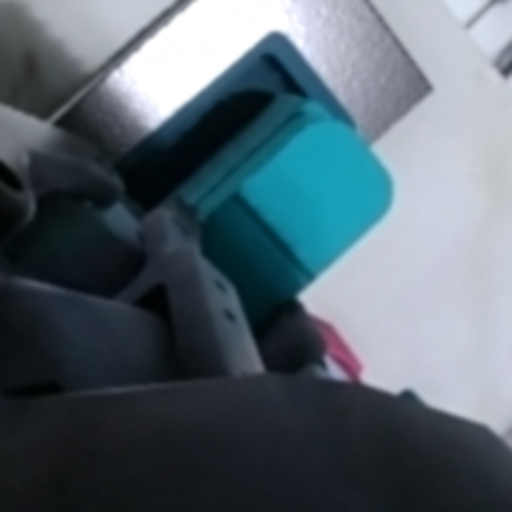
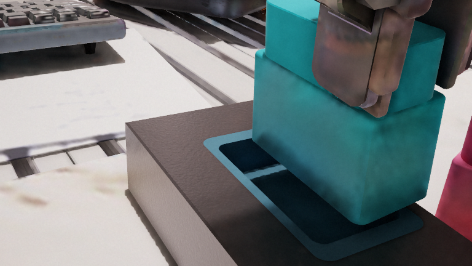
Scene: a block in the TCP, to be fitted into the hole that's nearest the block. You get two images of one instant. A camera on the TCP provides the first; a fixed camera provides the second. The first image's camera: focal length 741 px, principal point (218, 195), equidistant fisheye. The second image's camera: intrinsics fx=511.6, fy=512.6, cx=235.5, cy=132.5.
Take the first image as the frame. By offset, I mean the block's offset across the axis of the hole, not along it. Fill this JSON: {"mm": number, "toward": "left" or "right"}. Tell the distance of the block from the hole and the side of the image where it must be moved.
{"mm": 6.1, "toward": "left"}
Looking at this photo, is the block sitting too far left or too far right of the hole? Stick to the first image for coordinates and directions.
It's sitting too far right.
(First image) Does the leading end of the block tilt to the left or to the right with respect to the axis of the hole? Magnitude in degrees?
Right, 3°
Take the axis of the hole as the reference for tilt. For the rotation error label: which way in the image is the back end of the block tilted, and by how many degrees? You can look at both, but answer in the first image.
Left, 3°
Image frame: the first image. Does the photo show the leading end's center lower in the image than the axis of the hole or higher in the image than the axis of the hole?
Lower
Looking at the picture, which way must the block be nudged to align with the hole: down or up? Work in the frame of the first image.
Up
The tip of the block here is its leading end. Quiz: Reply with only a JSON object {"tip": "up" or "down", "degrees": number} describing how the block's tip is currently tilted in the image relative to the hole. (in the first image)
{"tip": "down", "degrees": 3}
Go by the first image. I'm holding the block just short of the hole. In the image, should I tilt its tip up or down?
Up
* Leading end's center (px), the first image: (243, 198)
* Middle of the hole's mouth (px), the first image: (221, 164)
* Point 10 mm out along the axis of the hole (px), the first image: (227, 169)
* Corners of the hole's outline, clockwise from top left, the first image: (98, 193), (268, 47), (339, 136), (176, 277)
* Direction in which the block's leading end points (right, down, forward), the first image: [-0.10, -0.16, 0.98]
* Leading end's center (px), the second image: (331, 164)
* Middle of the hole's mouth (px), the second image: (301, 177)
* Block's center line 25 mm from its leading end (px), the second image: (338, 103)
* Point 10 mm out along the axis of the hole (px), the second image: (304, 153)
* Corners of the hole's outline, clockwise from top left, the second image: (214, 146), (289, 129), (406, 216), (318, 247)
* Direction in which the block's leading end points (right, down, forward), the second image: [0.00, 0.86, 0.50]
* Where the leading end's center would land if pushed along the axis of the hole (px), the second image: (330, 173)
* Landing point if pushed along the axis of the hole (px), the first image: (241, 196)
